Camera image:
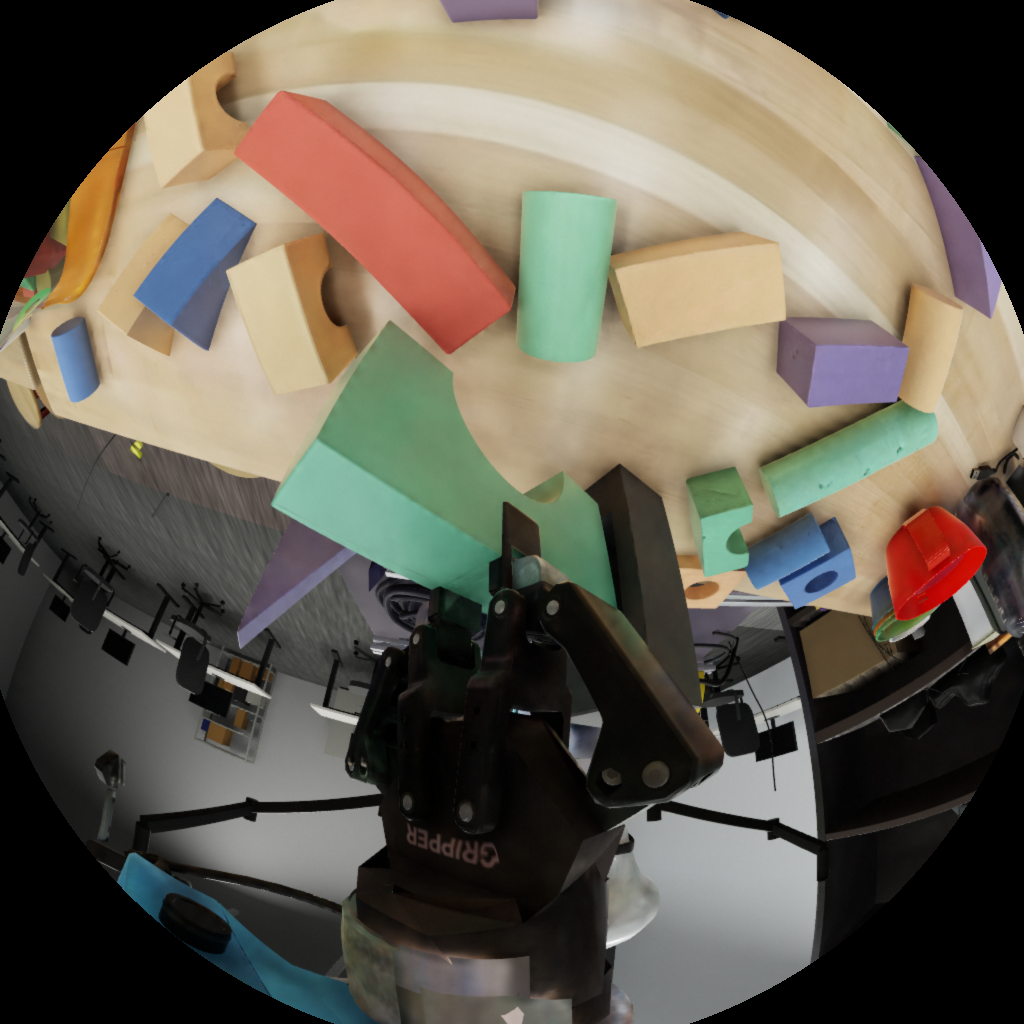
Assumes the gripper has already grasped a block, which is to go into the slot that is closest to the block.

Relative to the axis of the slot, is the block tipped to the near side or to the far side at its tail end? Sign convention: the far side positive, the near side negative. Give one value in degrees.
-13.5
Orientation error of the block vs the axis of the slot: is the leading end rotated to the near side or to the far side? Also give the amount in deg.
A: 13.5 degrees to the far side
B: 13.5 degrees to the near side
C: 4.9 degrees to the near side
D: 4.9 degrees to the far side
A
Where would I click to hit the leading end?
(580, 570)
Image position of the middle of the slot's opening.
(592, 577)
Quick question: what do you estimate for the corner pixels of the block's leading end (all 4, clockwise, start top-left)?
(549, 528), (598, 503), (620, 623), (558, 643)
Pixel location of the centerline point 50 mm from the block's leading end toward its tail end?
(523, 531)
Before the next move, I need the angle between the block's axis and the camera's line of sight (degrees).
39.9 degrees
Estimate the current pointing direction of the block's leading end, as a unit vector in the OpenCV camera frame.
[0.66, 0.47, 0.59]
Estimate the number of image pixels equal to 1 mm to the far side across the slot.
1.1
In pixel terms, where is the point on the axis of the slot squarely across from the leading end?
(580, 570)
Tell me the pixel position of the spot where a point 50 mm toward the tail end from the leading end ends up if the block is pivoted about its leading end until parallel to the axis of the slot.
(507, 531)
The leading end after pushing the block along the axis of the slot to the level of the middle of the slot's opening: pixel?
(593, 576)
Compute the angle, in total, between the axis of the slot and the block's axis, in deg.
14.1 degrees
